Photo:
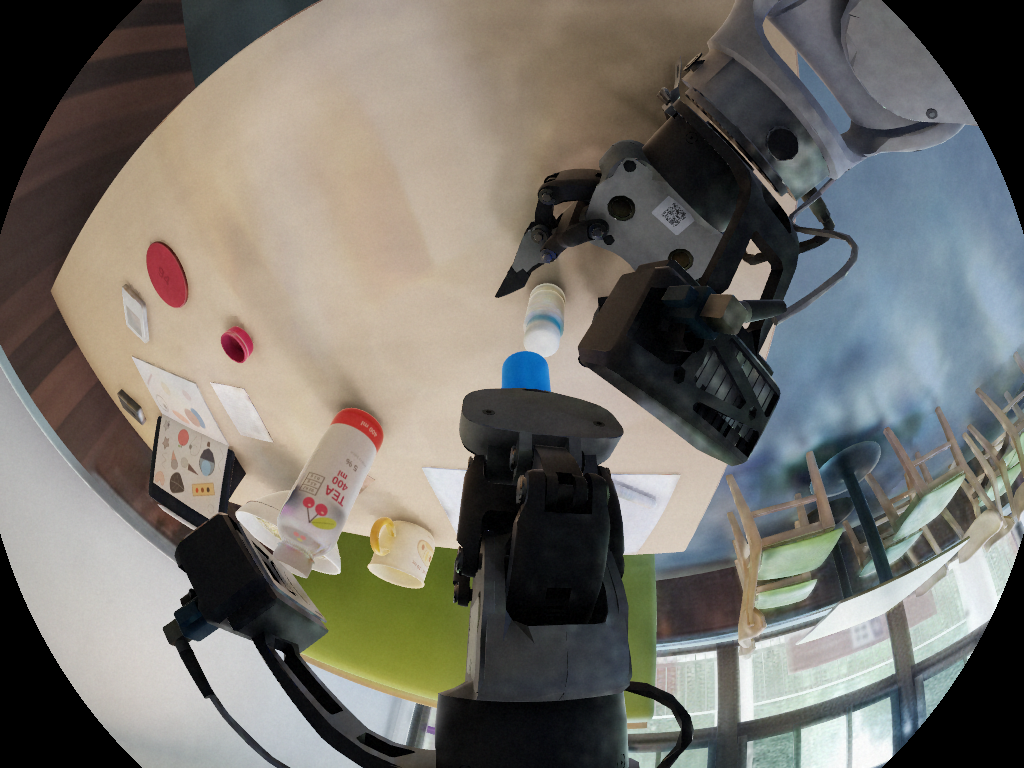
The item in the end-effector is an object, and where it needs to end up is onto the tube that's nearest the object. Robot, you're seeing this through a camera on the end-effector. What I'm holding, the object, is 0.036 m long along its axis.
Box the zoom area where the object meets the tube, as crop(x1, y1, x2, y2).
crop(470, 280, 600, 410)
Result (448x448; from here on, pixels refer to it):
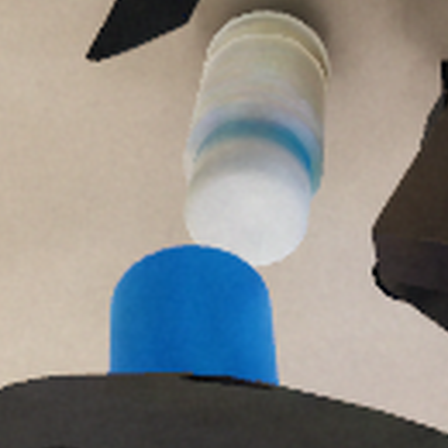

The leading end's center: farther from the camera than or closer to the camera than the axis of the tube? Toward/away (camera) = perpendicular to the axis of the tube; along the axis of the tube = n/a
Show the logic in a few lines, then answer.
Leading end at [190, 308], tube at [245, 219]
Gap along the axis ≈ 31.8 mm
Pushed straight on, it lands at [212, 196]
Its miss has a component of 17.2 px closer to the camera
Scale that way ≈ 4.78 px/mm
Offset = 17.2 / 4.78 = 3.6 mm
So: closer

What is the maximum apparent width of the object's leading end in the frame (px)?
161

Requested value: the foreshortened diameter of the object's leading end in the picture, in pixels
123

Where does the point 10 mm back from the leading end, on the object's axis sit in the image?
[192, 351]

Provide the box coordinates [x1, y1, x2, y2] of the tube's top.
[183, 166, 307, 269]

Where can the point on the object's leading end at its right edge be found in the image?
[270, 314]

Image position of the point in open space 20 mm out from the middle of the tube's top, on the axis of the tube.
[235, 287]

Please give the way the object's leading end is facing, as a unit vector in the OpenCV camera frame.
[0.00, -0.67, 0.74]

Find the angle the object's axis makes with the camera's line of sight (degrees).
40

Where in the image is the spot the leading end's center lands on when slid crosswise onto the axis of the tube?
[228, 333]

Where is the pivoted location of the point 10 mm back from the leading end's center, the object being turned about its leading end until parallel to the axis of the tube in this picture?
[182, 349]
